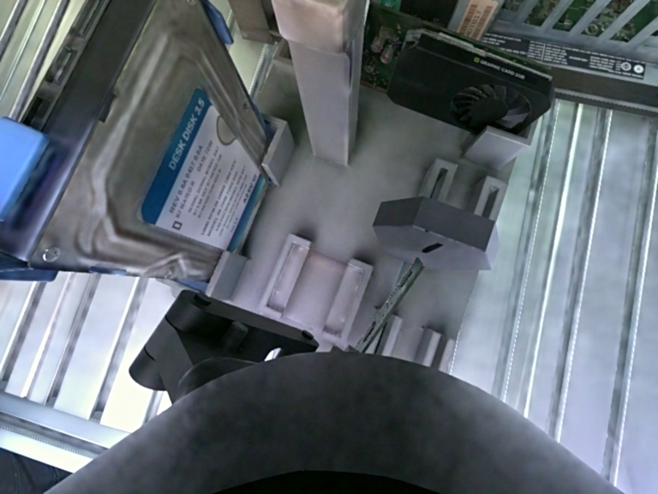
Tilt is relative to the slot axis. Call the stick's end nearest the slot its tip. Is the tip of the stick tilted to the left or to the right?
The tip is tilted to the right.
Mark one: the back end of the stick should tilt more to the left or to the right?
right
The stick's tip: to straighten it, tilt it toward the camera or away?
Away, by 14°.
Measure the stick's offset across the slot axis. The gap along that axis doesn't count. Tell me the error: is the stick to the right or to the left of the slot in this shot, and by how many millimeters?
To the left, 3 millimeters
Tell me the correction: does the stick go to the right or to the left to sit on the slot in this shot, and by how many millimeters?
To the right, 3 millimeters
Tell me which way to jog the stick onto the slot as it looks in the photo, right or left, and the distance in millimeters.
Right, 3 millimeters
